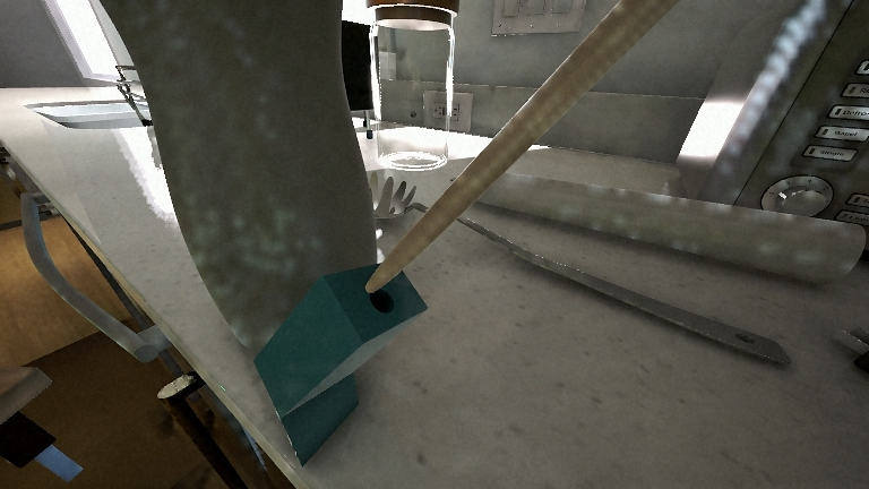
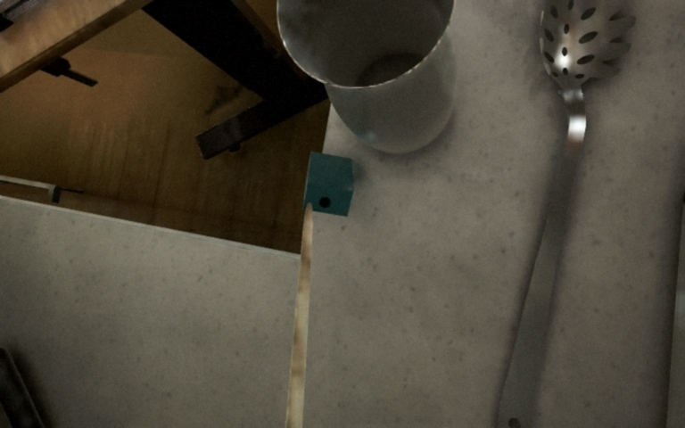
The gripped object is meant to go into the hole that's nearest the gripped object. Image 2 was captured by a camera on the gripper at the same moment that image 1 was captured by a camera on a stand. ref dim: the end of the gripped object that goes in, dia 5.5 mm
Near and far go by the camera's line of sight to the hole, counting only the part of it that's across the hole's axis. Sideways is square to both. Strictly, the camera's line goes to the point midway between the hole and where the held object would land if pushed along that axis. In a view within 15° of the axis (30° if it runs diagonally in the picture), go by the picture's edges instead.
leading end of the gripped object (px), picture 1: [368, 290]
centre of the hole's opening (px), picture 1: [382, 300]
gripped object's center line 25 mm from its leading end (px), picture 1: [435, 220]
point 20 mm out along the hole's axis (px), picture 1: [426, 256]
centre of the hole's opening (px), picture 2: [325, 202]
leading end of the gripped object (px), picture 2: [309, 203]
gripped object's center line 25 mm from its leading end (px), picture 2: [307, 226]
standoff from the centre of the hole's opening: 7.2 mm
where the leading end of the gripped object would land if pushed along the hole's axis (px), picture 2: [310, 198]
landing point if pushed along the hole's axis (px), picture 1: [353, 306]
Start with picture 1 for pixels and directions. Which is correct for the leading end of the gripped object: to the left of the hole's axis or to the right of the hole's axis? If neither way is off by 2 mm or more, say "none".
left
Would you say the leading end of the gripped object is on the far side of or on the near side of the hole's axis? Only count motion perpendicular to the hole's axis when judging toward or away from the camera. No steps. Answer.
near side
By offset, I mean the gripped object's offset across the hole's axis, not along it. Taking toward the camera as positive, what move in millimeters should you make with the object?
-9.1 mm
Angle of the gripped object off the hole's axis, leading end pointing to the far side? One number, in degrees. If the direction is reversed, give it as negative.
-1
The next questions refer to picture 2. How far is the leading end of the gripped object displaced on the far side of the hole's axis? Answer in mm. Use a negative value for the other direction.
-2.5
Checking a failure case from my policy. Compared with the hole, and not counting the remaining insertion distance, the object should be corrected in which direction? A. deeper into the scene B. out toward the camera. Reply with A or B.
A
